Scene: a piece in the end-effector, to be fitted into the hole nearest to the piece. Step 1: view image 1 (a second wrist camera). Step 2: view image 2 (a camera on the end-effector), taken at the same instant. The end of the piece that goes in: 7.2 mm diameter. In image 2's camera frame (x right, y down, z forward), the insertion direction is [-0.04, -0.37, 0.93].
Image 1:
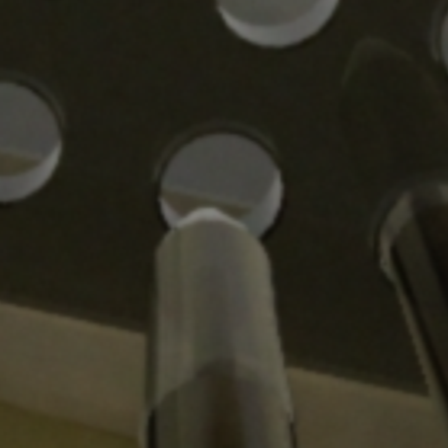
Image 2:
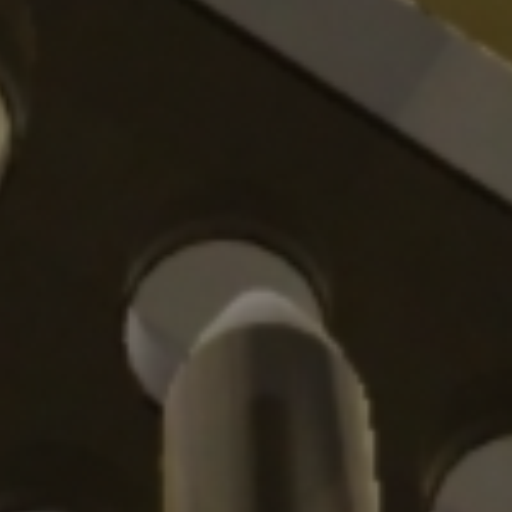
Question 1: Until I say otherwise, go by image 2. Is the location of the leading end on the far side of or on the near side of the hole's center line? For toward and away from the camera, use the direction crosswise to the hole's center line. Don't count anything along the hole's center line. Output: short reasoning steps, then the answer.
Image 2: leading end at (261, 316), hole at (224, 336)
Image 1: leading end at (206, 225), hole at (221, 193)
Let g be the gap along the axis, d the offset away from image 2's camera, and s the offset to the right in image 2
s ≈ 2.0 mm
In image 2 it looks -1.2 mm out along the axis: 0.3 g + 0.95 d - 0.01 s = -1.2
In image 1 it looks 2.5 mm out along the axis: 0.28 g - 0.95 d + 0.12 s = 2.5
Solving: g = 1.9 mm, d = -1.8 mm
Answer: Near side
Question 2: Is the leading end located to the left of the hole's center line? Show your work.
Leading end at (261, 316), hole at (224, 336)
Gap along the axis ≈ 2.0 mm
Pushed straight in, it lands at (261, 306)
Its miss has a component of 35.8 px right
Scale that way ≈ 18.05 px/mm
Offset = 35.8 / 18.05 = 2.0 mm
Answer: No
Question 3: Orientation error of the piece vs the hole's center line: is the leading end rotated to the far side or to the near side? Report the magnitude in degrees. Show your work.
Leading end at (261, 316)
20 mm back along its center line: (267, 443)
If it were straight, that would be at (259, 434)
The difference has a component of 8.8 px to the far side
At about 18.8 px/mm, that's 8.8 / 18.8 = 0.5 mm
Its rear end leans asin(0.5 / 20) = 1° that way, so its leading end points to the near side
Answer: Near side, 1°
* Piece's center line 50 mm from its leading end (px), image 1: (217, 421)
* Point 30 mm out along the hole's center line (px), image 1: (239, 300)
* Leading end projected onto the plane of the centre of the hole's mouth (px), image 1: (205, 218)
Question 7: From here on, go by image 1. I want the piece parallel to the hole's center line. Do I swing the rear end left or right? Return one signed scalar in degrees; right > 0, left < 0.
+1
